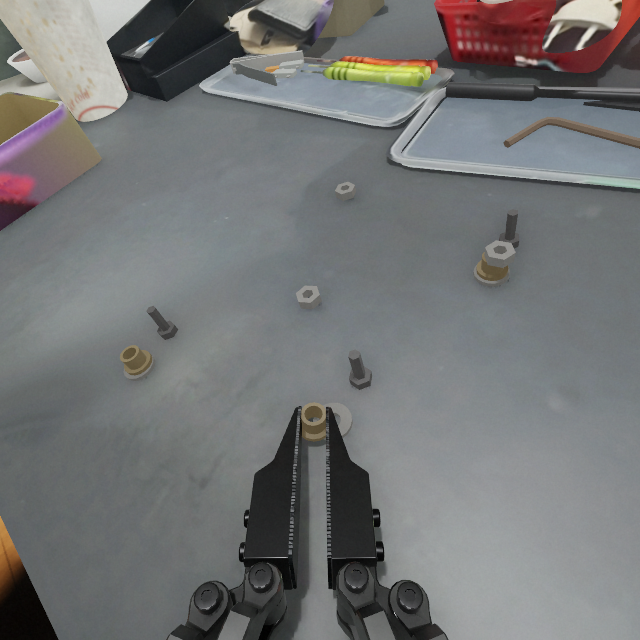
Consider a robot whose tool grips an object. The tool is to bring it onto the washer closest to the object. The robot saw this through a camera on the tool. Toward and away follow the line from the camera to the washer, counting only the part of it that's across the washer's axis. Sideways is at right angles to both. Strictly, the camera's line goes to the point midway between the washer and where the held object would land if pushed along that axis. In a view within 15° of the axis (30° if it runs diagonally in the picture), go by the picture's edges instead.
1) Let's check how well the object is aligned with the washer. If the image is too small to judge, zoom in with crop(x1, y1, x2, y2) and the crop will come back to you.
crop(240, 370, 360, 490)
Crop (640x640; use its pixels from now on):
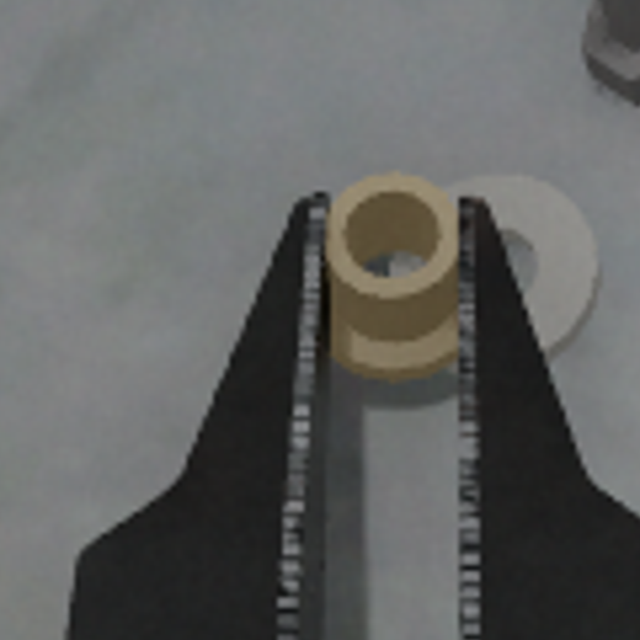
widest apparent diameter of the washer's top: 213 px
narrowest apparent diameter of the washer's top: 188 px
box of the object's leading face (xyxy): [304, 211, 489, 380]
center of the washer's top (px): [491, 268]
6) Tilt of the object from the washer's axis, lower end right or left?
left
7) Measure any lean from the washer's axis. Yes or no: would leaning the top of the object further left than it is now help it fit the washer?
yes
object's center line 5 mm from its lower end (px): [394, 261]
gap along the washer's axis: 2 mm
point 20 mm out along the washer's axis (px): [433, 136]
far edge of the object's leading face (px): [362, 216]
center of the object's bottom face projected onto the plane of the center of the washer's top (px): [403, 305]
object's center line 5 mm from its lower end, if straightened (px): [381, 263]
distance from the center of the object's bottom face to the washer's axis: 7 mm
